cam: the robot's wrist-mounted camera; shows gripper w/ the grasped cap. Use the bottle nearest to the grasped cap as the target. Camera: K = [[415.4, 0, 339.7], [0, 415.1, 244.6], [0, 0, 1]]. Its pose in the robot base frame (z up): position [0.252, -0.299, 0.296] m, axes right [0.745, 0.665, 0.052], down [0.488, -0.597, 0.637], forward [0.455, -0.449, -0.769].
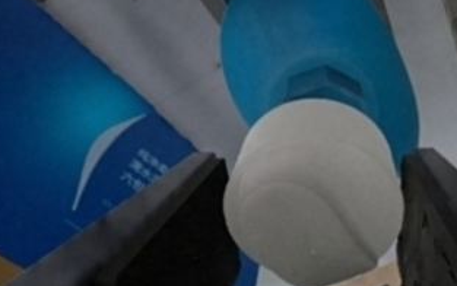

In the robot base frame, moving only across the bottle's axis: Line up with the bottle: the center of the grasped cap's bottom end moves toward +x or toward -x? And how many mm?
+x, 2.8 mm
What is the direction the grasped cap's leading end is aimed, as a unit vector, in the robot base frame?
[0.00, 0.05, -1.00]
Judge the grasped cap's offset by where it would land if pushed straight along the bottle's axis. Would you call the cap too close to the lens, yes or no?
Yes
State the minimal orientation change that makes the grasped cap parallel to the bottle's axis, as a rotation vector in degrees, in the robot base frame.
[-3, 0, 0]
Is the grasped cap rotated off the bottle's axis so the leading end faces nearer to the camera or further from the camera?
nearer
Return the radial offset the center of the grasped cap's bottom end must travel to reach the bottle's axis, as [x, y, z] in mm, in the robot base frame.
[2.8, -0.5, 0.0]
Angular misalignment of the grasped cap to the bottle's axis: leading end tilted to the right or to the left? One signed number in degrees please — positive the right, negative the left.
2
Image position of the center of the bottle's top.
(323, 132)
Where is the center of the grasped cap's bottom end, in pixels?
(316, 172)
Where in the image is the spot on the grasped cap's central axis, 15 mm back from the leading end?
(314, 217)
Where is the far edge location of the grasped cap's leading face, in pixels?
(319, 230)
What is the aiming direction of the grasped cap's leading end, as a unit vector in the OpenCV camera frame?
[-0.01, -0.67, 0.75]
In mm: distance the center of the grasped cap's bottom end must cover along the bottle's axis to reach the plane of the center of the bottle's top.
24.1 mm
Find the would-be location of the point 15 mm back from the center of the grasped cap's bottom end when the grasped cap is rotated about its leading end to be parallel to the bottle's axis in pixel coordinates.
(317, 214)
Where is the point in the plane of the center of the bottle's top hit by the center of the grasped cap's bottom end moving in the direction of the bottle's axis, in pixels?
(315, 124)
